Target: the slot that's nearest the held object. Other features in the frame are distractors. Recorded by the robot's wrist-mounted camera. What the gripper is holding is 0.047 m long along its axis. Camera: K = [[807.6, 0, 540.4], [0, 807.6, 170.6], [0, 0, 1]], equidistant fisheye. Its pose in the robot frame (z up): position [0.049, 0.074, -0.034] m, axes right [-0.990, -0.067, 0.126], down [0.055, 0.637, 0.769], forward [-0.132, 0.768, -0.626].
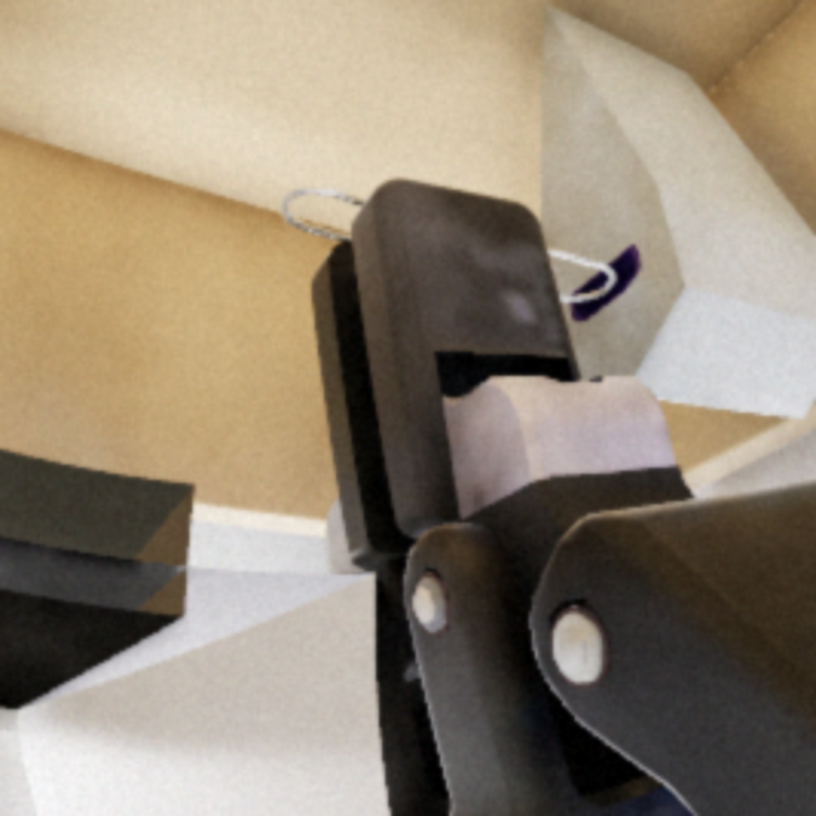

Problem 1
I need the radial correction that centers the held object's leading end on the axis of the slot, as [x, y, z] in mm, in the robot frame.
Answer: [1.7, 2.8, -3.0]

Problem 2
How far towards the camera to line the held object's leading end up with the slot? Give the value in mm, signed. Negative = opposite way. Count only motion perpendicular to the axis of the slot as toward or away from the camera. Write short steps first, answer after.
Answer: Leading end at (608, 290), slot at (604, 287)
Gap along the axis ≈ 2.7 mm
Pushed straight in, it lands at (622, 293)
Its miss has a component of 19.3 px closer to the camera
Scale that way ≈ 4.31 px/mm
Offset = 19.3 / 4.31 = 4.5 mm
So: -4.5

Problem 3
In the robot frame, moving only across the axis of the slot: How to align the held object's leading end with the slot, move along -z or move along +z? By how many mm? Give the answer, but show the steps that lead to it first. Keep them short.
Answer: Move down in the image ≈ -0.3 mm, along [0.33, 0.54, 0.78]
Move farther from the camera ≈ 4.5 mm, along [0.41, 0.66, -0.63]
z: -0.3 × 0.78 + 4.5 × -0.63 = -3.1 mm
So: 3.1 mm -z

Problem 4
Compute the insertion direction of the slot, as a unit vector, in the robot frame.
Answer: [-0.85, 0.52, 0.00]
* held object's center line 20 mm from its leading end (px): (487, 255)
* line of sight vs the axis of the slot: 52 deg
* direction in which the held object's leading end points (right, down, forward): [0.81, 0.30, 0.51]
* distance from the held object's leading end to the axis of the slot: 4.5 mm
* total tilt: 1 deg
